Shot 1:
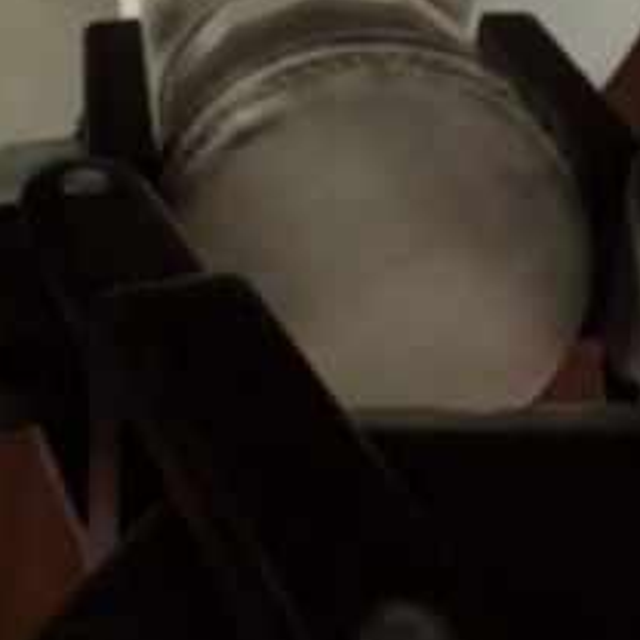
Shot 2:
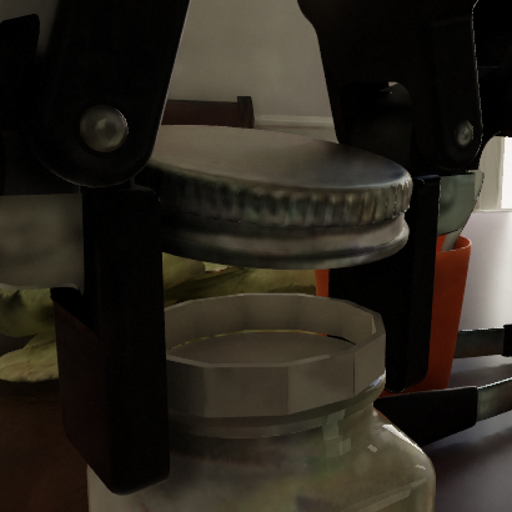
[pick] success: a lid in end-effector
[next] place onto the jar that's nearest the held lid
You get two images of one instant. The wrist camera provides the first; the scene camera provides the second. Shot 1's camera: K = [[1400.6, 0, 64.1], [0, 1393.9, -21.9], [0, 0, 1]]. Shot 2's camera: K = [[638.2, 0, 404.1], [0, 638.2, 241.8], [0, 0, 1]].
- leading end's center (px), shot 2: x=261, y=218
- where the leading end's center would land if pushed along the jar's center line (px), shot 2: x=261, y=322
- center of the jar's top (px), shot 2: x=261, y=323
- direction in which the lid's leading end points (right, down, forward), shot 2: [-0.16, 0.94, 0.29]
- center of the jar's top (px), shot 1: x=330, y=148
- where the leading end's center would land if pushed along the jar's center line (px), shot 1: x=328, y=150
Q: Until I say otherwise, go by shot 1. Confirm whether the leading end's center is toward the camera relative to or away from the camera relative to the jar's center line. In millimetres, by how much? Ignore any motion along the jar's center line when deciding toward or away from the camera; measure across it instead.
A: away, 0.3 mm
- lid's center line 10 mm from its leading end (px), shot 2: x=267, y=152
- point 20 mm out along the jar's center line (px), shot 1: x=364, y=254
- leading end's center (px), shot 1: x=354, y=235
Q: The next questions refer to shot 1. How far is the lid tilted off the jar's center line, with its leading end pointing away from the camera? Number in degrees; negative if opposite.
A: 10
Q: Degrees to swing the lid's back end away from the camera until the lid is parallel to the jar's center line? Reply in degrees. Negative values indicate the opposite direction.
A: 10
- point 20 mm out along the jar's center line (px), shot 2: x=260, y=193
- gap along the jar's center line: 16.2 mm
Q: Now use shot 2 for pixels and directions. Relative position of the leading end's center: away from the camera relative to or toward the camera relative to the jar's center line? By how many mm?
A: away, 0.4 mm
